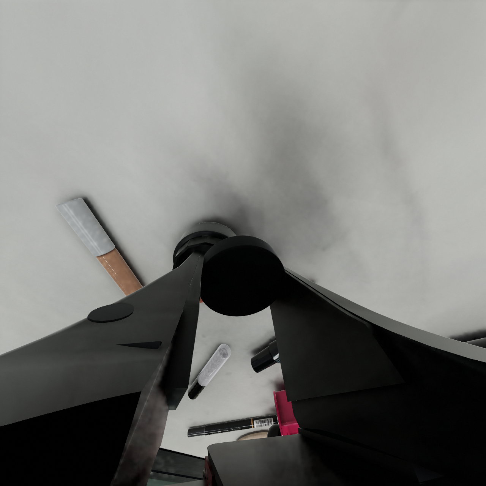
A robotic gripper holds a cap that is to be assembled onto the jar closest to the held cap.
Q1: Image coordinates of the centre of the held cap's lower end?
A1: (240, 271)

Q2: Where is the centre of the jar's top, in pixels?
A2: (206, 272)

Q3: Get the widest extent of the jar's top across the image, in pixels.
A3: 67 px

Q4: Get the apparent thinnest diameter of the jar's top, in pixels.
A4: 54 px

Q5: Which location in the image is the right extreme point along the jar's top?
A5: (239, 273)

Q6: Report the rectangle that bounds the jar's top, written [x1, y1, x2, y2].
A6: [172, 242, 239, 296]

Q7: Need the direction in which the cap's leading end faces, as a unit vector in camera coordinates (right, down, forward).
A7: [-0.14, -0.44, 0.89]

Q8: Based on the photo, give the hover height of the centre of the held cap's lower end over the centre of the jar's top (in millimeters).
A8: 4.3 mm

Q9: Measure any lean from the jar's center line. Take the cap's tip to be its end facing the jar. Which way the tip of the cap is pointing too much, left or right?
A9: It points too much to the left.

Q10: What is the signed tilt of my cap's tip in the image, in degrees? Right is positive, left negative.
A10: -4°

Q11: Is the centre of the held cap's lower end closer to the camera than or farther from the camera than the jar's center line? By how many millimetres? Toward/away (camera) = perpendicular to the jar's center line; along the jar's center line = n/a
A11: closer, 4.8 mm

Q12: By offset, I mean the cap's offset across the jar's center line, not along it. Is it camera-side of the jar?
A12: Yes.

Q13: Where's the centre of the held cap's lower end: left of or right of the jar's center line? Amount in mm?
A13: right, 20.2 mm

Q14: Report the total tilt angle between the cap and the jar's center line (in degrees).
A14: 4 degrees
